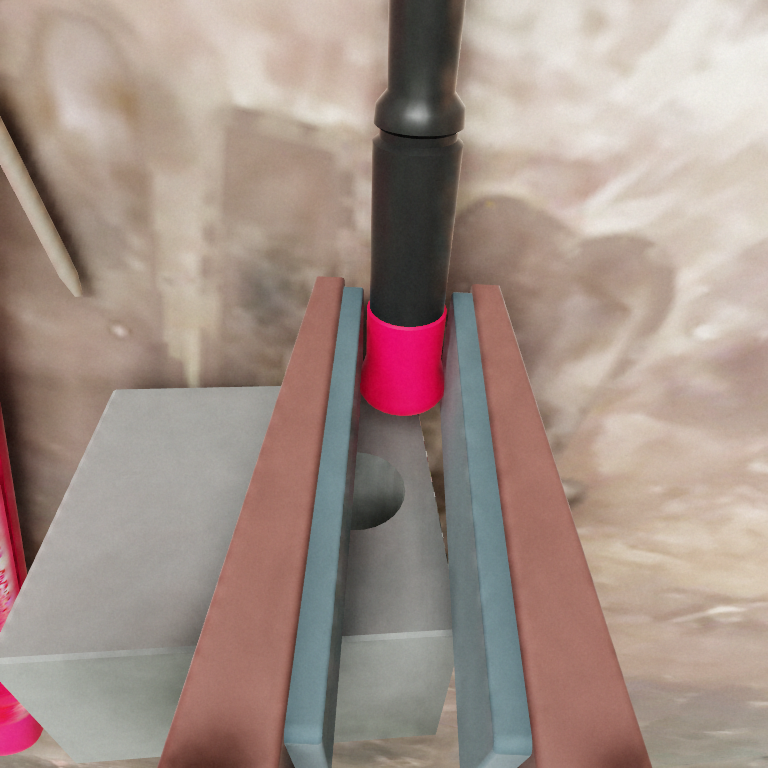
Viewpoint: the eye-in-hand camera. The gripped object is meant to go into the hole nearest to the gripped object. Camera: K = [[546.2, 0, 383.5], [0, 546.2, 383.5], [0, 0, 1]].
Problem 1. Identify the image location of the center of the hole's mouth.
[355, 488]

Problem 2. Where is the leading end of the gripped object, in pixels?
[401, 388]

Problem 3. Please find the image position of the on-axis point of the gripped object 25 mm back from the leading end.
[410, 248]

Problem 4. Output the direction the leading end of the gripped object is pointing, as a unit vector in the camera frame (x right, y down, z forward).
[-0.03, 0.77, 0.64]

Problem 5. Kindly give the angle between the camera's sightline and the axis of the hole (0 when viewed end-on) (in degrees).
40

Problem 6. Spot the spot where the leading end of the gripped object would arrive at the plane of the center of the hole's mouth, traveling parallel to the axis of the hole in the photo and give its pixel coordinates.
[398, 428]

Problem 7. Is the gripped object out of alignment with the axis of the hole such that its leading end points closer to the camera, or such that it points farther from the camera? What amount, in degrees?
1° farther

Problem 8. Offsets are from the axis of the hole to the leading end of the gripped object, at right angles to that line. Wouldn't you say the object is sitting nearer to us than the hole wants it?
No

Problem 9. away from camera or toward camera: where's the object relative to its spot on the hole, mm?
away from camera, 14.0 mm

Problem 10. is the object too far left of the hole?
no

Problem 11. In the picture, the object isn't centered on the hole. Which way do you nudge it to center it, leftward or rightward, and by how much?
Leftward, 6.7 mm
